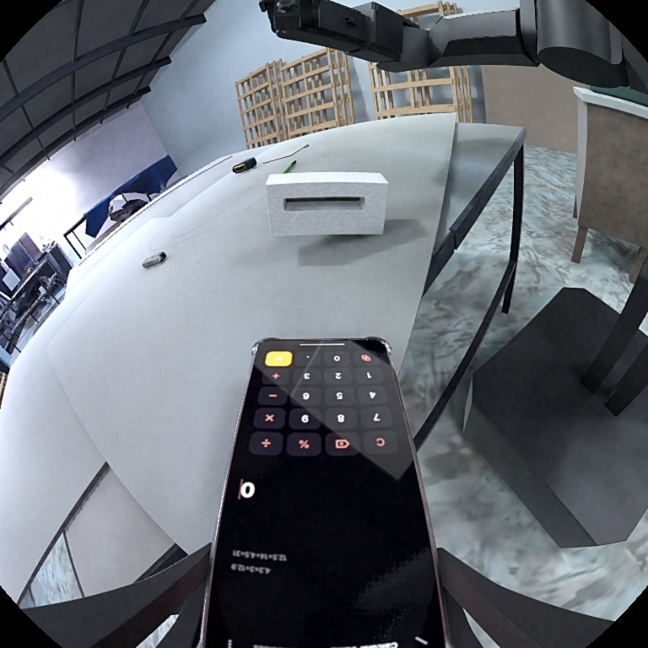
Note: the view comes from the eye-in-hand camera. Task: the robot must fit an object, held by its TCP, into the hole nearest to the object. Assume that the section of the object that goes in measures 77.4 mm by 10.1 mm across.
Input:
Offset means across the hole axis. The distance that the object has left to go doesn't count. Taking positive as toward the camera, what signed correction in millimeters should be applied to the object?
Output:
+18.2 mm
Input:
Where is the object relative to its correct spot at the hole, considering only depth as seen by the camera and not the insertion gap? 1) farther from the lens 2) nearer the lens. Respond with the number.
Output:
1
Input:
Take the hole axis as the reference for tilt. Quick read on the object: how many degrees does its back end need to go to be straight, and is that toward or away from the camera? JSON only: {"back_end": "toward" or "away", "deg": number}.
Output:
{"back_end": "away", "deg": 10.1}
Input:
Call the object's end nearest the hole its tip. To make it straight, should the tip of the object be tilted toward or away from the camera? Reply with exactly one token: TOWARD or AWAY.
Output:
TOWARD
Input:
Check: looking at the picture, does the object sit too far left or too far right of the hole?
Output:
Too far left
